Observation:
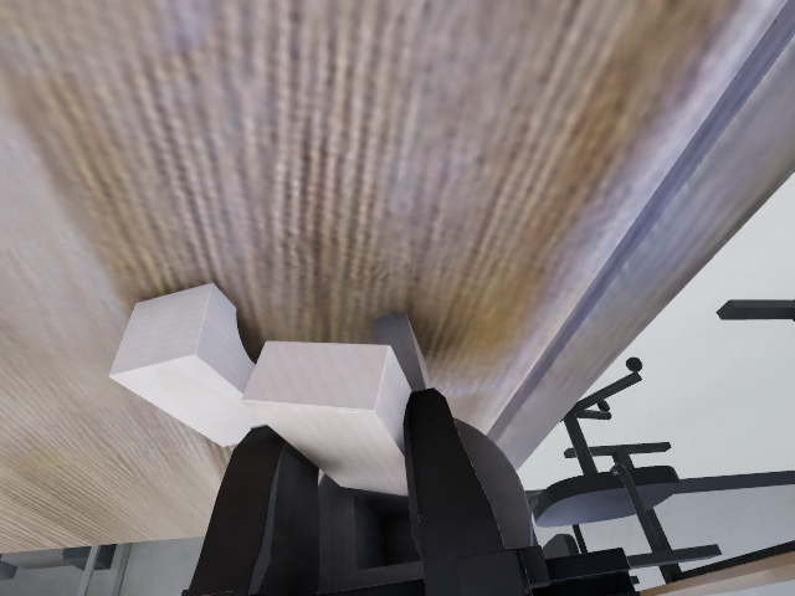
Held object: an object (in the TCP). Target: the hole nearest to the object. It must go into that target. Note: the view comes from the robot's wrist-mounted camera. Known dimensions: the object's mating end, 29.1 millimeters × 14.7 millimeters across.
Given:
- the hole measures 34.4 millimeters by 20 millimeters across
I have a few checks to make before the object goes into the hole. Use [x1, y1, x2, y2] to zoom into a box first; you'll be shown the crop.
[240, 316, 520, 596]
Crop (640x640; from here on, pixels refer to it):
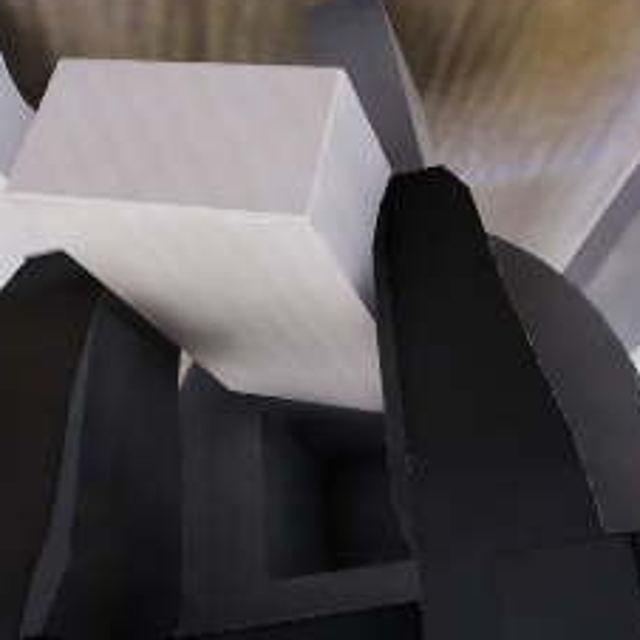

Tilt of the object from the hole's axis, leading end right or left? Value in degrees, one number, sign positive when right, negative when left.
0

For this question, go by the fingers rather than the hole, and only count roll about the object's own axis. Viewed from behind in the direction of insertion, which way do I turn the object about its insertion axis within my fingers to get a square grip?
Anticlockwise

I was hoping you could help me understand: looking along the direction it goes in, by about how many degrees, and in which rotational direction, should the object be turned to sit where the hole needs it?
17° counterclockwise

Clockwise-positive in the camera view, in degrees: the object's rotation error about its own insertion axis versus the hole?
17°

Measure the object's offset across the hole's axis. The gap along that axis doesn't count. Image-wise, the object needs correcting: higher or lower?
Lower

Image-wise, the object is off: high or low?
High

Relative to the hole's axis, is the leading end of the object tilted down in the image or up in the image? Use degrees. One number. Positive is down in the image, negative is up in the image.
0

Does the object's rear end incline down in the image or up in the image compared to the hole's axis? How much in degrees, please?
0°
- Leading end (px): (342,348)
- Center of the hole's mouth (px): (395,467)
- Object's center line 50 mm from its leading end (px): (211,182)
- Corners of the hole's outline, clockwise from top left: (260,406), (515,360), (550,536), (266,582)
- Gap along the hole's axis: 2.0 mm
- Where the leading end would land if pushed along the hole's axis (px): (346,352)
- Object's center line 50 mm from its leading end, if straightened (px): (209,185)
